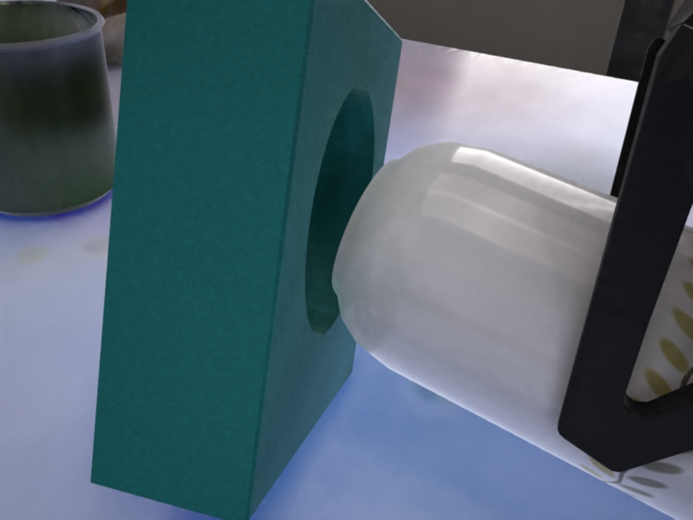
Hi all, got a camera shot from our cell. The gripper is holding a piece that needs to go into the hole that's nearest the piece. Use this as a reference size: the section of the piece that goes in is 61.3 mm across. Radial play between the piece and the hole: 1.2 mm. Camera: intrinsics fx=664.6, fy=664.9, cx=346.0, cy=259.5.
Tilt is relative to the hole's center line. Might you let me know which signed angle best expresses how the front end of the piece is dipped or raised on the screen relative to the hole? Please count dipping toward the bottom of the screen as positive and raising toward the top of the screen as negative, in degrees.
-14°

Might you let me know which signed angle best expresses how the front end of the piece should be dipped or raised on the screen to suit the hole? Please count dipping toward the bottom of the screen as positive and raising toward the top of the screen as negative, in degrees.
+14°

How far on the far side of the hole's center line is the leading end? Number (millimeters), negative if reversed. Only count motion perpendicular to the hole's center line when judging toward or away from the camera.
6

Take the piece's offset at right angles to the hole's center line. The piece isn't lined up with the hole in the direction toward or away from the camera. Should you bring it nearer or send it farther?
Nearer

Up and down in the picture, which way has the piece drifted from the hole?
Down

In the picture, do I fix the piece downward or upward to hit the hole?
Fix it upward in the picture.

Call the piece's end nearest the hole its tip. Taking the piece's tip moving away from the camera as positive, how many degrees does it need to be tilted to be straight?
-4°

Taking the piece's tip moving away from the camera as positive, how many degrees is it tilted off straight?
4°

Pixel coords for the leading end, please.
(367, 226)

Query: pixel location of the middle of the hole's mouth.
(344, 213)

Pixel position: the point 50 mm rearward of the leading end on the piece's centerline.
(546, 308)

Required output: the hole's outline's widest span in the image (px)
253 px

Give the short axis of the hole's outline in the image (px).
55 px

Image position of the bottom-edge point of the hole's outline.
(323, 334)

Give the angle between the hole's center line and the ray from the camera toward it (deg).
78 degrees

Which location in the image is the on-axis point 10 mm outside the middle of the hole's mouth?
(382, 219)

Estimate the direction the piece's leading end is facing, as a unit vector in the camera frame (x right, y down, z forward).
[-0.88, -0.42, 0.25]

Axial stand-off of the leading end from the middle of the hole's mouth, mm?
5 mm

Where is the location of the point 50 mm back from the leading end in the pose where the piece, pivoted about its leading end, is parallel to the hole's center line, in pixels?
(561, 261)

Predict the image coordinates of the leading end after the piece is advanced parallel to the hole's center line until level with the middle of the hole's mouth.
(347, 223)
